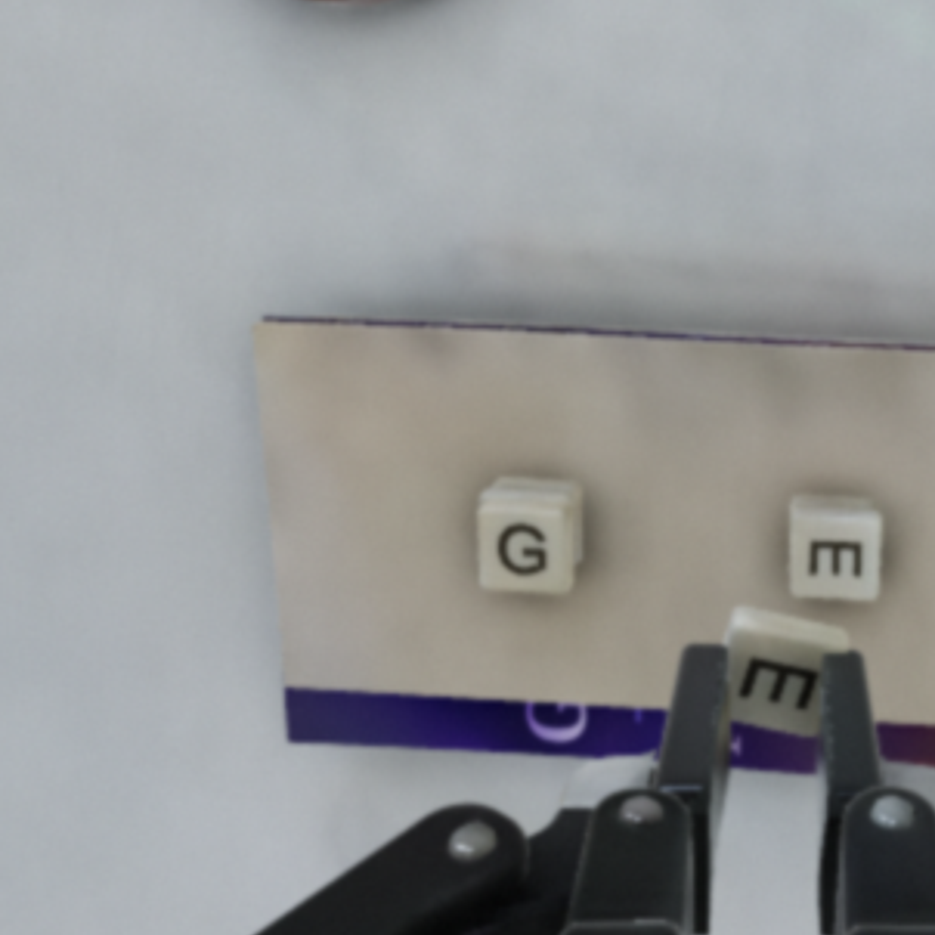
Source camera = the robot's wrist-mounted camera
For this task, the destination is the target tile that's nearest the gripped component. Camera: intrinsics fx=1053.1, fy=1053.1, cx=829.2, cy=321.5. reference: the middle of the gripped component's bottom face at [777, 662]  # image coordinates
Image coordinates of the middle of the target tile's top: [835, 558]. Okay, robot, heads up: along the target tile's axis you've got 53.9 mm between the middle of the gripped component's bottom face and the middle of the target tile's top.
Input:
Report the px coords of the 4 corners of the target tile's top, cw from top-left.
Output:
[791, 514], [882, 518], [878, 602], [788, 598]
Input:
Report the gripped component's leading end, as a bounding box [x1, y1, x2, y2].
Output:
[705, 602, 850, 719]
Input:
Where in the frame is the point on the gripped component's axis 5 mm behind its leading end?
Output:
[776, 683]
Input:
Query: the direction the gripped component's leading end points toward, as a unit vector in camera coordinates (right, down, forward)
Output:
[-0.02, -0.38, 0.93]
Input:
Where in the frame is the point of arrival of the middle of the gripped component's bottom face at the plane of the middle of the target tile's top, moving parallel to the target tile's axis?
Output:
[802, 529]
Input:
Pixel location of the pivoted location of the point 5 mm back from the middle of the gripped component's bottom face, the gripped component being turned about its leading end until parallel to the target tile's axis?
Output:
[774, 679]
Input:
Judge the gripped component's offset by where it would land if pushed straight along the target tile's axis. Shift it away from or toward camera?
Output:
Away
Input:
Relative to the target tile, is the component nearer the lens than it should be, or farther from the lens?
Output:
Nearer
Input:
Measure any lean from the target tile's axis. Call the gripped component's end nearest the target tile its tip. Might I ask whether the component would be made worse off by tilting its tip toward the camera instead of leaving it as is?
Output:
Yes
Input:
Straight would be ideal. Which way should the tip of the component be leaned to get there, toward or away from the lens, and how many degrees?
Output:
Away from the lens, 9°
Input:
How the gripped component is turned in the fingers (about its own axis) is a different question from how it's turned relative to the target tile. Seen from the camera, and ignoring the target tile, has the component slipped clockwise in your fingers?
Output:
Yes
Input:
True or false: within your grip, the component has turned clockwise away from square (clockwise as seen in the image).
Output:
True
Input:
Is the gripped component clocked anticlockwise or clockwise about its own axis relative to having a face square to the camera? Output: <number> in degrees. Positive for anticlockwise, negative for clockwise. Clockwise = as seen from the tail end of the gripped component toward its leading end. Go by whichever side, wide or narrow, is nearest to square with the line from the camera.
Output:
-14
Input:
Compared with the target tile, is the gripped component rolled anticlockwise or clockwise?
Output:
clockwise
